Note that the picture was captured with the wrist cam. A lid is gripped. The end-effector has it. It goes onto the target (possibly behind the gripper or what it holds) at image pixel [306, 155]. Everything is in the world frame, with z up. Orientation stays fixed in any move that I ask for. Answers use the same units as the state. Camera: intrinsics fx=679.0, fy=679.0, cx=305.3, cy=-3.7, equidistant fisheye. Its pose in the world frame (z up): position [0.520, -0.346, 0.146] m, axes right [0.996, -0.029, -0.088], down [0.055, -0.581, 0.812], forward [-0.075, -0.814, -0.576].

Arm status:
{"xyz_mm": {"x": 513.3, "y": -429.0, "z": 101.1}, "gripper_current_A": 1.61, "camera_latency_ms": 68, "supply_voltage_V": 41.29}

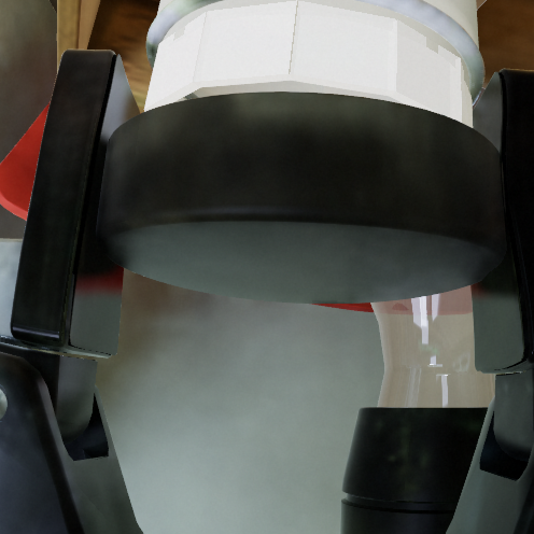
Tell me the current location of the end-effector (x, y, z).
{"x": 513.3, "y": -429.0, "z": 101.1}
